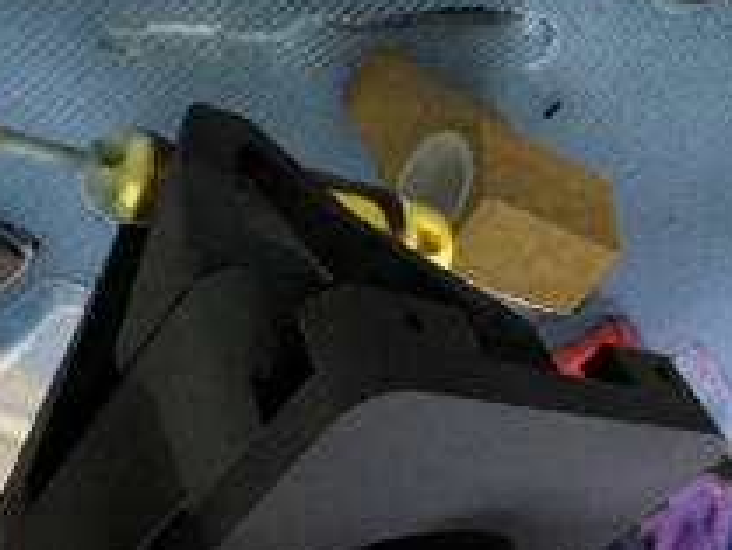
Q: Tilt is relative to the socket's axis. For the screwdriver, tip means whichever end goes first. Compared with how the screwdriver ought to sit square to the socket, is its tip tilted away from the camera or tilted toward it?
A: Away from the camera
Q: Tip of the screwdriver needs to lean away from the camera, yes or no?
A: No
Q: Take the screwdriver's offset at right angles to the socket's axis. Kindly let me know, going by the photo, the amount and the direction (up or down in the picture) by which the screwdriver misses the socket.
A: Down, 15.1 mm
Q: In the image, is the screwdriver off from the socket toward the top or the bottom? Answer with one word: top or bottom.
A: bottom
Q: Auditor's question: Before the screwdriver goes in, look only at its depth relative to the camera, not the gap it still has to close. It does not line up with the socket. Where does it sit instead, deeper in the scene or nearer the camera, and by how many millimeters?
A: Nearer the camera, 16.9 mm
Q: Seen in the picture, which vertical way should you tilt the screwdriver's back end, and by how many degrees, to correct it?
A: Up, 4.5°
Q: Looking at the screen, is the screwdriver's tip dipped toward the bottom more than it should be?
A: No
